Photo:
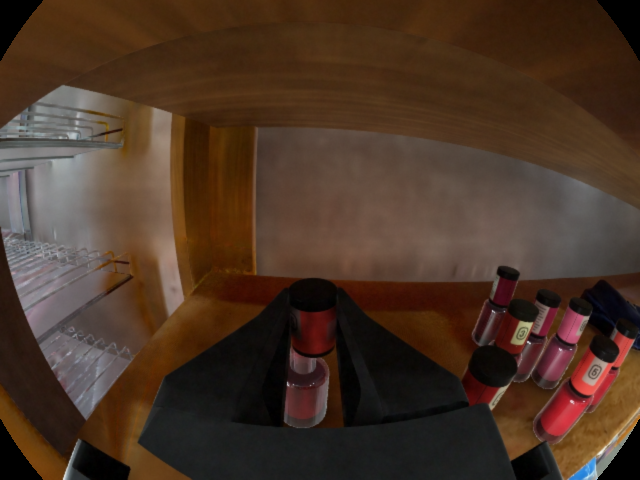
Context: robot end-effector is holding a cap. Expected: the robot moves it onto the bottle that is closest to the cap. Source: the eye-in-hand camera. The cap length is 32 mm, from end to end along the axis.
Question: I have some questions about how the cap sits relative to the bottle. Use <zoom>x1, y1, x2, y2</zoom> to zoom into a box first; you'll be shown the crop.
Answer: <zoom>270, 260, 370, 360</zoom>
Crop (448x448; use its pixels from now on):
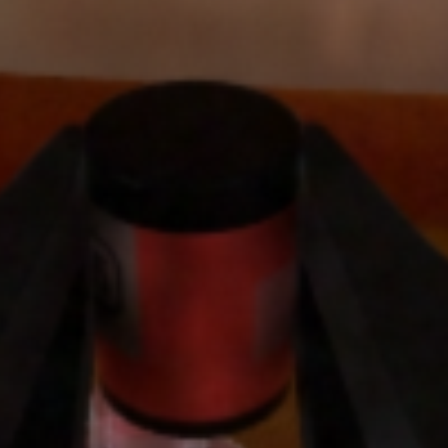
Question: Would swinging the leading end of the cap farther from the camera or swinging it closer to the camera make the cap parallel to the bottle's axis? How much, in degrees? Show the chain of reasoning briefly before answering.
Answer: If it were straight, the cap would be seen about 50° from end-on
It's seen about 49° from end-on
Its back end leans 50 - 49 = 1° closer to the camera, so its leading end points farther from the camera
=> closer, 1°
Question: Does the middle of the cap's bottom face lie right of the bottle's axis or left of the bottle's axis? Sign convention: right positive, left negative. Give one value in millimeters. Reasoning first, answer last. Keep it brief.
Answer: Leading end at (195, 373), bottle at (150, 401)
Gap along the axis ≈ 2.1 mm
Pushed straight on, it lands at (194, 387)
Its miss has a component of 43.3 px right
Scale that way ≈ 9.04 px/mm
Offset = 43.3 / 9.04 = 4.8 mm
=> 4.8
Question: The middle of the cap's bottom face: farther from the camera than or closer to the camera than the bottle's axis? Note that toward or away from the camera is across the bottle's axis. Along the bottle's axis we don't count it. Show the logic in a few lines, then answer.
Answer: Leading end at (195, 373), bottle at (150, 401)
Gap along the axis ≈ 2.1 mm
Pushed straight on, it lands at (194, 387)
Its miss has a component of 15.8 px farther from the camera
Scale that way ≈ 5.71 px/mm
Offset = 15.8 / 5.71 = 2.8 mm
=> farther
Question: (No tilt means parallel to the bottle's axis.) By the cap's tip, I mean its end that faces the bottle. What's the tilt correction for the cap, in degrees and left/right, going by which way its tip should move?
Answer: 3° left
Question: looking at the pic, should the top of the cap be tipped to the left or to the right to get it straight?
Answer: right
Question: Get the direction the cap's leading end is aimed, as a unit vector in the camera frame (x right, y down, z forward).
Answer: [0.00, 0.95, 0.30]
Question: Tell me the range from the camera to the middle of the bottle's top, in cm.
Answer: 12.8 cm
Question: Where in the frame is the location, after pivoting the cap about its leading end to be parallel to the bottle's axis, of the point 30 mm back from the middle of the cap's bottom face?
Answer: (209, 138)
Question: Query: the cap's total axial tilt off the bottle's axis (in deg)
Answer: 3°
